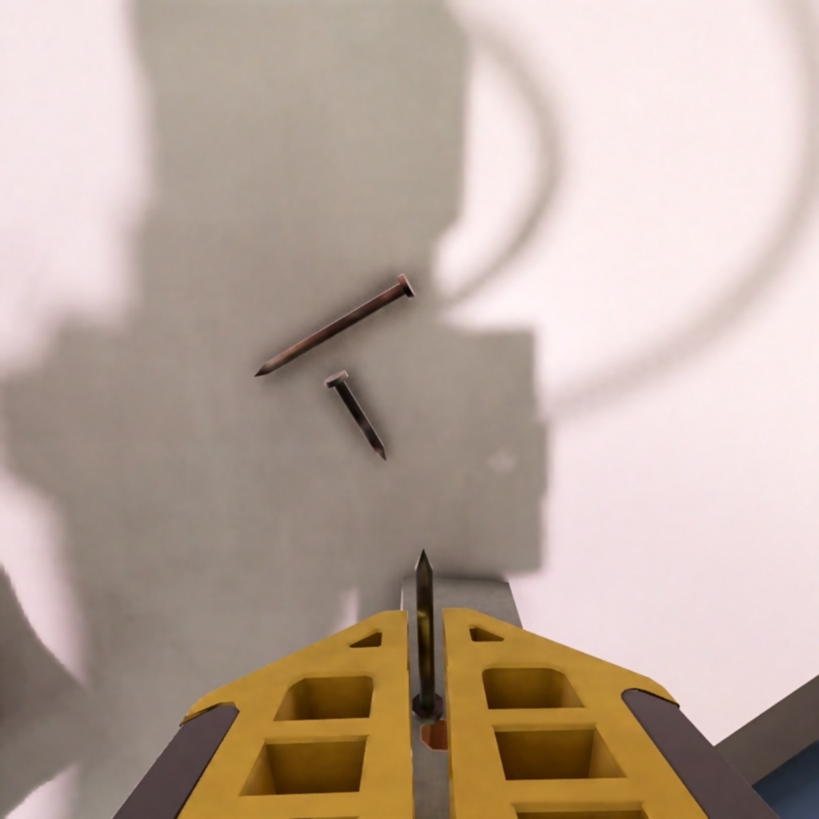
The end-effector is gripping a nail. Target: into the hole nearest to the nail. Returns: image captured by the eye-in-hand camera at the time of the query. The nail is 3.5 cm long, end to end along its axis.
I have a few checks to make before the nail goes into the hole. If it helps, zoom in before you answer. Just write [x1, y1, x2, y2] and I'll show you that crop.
[280, 509, 590, 819]
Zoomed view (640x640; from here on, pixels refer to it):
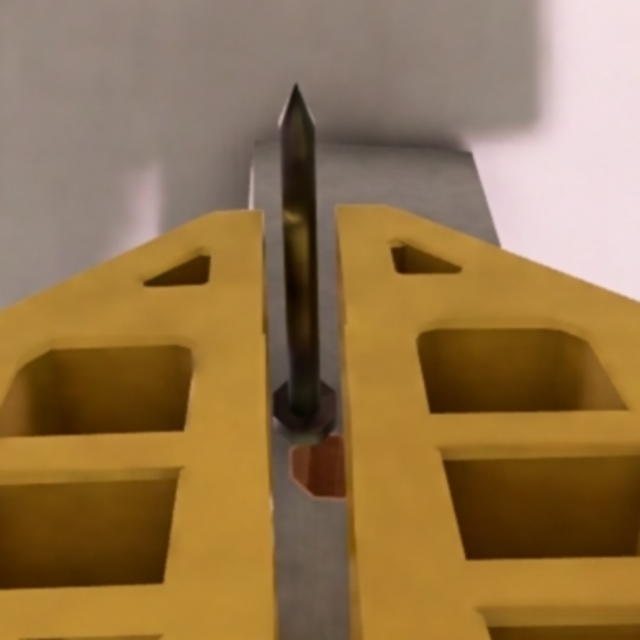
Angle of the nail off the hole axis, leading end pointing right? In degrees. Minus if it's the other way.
5
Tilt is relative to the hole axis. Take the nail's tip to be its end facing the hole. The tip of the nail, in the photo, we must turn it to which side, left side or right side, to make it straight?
left
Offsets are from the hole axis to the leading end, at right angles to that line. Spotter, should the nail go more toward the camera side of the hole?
No
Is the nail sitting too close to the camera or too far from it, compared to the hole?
Too close
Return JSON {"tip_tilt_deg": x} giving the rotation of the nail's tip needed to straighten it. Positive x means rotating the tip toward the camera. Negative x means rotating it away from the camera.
{"tip_tilt_deg": 5}
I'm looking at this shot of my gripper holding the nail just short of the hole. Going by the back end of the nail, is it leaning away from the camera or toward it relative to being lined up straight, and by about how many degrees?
Toward the camera, 5°
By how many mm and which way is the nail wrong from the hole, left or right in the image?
2.4 mm left
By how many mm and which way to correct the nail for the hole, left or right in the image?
2.4 mm right
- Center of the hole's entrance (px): x=327, y=465
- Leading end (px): x=305, y=416
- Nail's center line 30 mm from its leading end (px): x=296, y=134
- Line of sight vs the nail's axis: 39°
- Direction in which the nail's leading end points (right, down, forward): [0.03, 0.94, 0.35]
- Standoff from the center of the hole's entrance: 7.3 mm
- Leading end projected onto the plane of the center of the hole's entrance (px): x=299, y=480
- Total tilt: 7°
